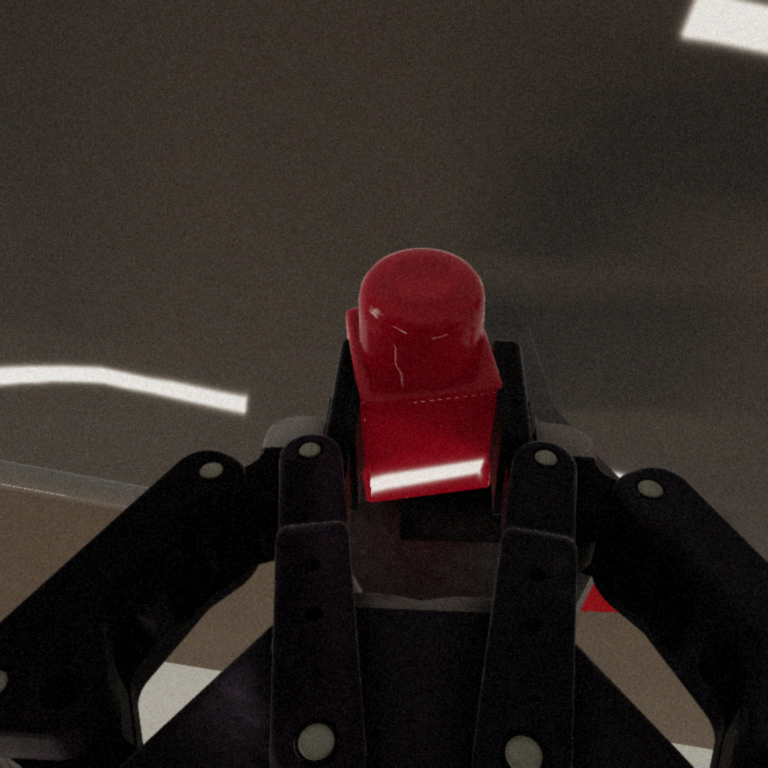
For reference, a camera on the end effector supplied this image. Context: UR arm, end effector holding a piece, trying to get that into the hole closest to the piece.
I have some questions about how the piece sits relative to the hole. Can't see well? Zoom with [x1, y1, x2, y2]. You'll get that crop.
[180, 290, 580, 690]
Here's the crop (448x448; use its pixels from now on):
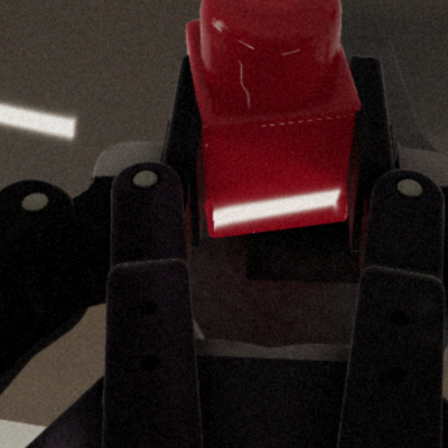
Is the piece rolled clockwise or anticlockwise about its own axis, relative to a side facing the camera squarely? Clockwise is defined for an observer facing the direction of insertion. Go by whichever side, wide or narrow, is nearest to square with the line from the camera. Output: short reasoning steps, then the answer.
Across its leading end, its midline runs from (201, 182) to (333, 166)
Square to the camera, that would run from (201, 173) to (334, 176)
So it's rolled about 10° anticlockwise
So: Anticlockwise
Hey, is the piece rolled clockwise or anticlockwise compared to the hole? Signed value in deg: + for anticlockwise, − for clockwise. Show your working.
Across its leading end, its midline runs from (201, 182) to (333, 166)
Matched to the hole, that would run from (201, 172) to (334, 176)
So it's rolled about 11° anticlockwise
So: 11
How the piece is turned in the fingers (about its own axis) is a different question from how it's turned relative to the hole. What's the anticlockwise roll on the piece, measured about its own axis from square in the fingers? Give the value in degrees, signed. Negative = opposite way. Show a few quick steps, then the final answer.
Across its leading end, its midline runs from (201, 182) to (333, 166)
Square in the fingers, that would run from (201, 172) to (334, 176)
So it's rolled about 11° anticlockwise
So: 11
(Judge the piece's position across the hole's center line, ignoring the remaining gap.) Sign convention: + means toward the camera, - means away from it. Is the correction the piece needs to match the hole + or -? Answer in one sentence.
The correction is +.
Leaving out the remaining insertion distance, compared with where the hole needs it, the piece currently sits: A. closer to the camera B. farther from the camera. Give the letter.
B
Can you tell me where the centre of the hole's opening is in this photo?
(319, 219)
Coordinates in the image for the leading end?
(267, 174)
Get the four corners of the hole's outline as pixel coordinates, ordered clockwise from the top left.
(250, 161), (384, 165), (396, 284), (245, 279)
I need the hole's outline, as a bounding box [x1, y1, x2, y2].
[245, 161, 396, 284]
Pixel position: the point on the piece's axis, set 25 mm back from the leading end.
(268, 103)
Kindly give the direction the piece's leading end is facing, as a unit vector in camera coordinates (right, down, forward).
[0.02, 0.67, 0.74]
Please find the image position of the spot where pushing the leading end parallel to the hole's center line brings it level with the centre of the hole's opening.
(266, 210)
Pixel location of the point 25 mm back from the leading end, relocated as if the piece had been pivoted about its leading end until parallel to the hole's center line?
(269, 103)
